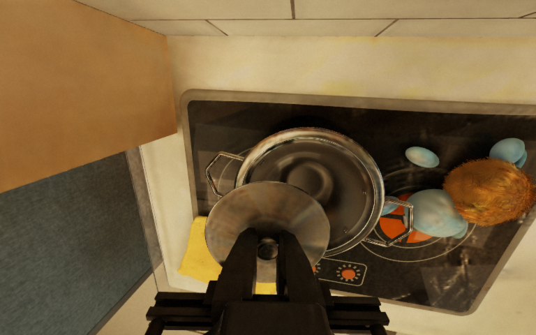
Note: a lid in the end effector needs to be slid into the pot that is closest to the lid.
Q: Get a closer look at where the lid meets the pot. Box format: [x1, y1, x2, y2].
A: [120, 15, 440, 335]
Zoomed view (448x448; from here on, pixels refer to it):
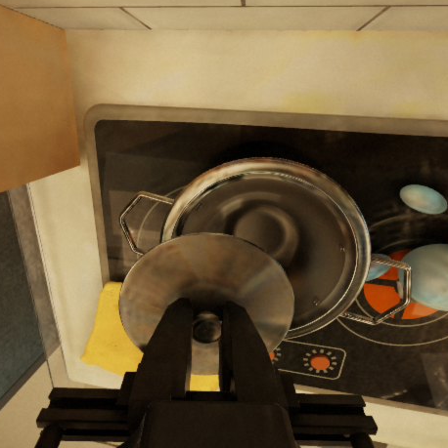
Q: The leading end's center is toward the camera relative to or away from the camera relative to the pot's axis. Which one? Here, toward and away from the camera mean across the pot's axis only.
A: away
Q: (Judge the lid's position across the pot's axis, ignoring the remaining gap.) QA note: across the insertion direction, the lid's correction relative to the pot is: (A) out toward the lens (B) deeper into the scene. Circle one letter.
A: A
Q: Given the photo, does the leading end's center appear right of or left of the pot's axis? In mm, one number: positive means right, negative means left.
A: -21.1
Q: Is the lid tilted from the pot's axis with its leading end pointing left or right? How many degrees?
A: left, 10 degrees
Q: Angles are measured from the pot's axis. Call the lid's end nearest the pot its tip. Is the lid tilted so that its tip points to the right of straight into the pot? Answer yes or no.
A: no
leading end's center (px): [206, 311]
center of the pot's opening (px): [257, 261]
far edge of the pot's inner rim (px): [246, 329]
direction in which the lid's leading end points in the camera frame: [0.00, -0.36, 0.93]
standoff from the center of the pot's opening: 18.3 mm
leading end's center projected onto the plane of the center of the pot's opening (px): [212, 287]
